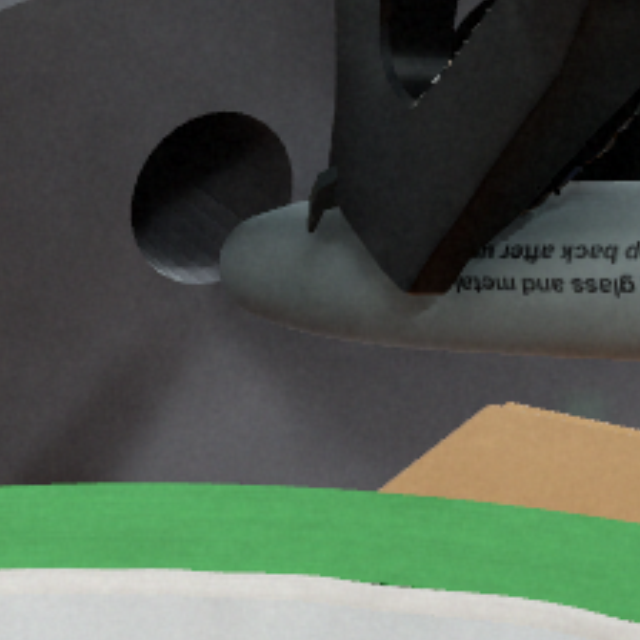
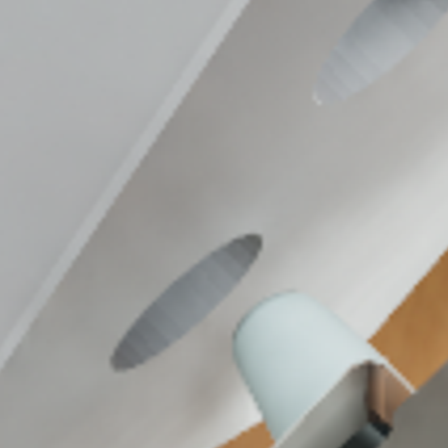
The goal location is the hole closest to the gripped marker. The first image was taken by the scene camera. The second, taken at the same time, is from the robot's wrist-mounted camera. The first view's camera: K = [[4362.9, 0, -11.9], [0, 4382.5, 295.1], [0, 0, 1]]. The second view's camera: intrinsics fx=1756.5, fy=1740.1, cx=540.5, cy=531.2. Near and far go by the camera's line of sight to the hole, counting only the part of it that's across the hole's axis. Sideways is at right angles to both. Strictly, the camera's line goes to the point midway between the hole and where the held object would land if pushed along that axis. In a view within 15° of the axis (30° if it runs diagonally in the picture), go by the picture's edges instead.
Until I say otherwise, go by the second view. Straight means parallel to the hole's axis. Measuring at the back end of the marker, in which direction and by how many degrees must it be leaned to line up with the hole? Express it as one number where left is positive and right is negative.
-5°
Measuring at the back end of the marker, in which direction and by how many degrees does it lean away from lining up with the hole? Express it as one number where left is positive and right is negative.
+5°
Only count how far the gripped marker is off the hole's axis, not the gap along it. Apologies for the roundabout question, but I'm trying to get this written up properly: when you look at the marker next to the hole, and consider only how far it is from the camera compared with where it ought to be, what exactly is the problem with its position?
It's too far from the camera
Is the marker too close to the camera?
No.
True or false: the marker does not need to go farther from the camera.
True
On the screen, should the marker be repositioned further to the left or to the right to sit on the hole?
It should be repositioned further to the left.
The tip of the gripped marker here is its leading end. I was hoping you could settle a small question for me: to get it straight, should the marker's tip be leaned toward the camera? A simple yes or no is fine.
Yes
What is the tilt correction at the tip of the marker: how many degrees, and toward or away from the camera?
19° toward the camera
